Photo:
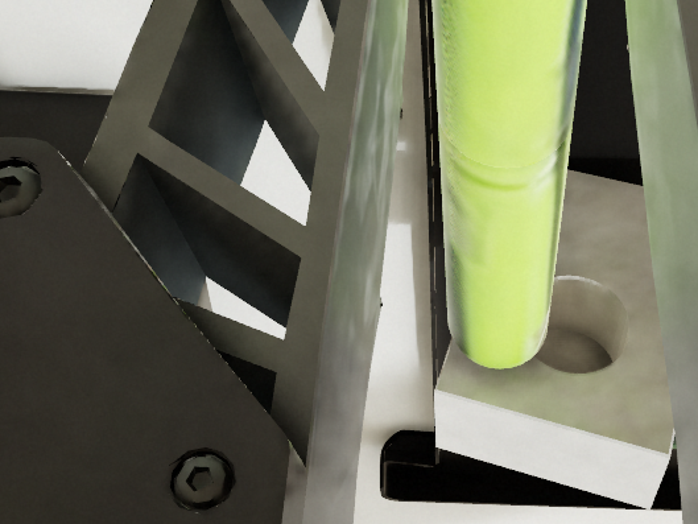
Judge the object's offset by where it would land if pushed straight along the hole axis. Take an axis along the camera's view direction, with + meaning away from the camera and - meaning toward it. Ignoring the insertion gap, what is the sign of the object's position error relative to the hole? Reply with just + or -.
-

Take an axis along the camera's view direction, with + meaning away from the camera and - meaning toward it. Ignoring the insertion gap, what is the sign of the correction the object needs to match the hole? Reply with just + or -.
+

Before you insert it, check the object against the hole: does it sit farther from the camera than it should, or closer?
Closer

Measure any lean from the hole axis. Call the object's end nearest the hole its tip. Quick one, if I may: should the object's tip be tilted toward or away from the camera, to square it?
Toward

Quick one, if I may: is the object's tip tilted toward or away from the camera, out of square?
Away

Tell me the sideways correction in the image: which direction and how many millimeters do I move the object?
Right, 14.0 mm

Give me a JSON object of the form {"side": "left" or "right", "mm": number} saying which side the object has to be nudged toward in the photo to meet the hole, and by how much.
{"side": "right", "mm": 14.0}

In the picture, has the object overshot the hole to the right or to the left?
It has overshot to the left.
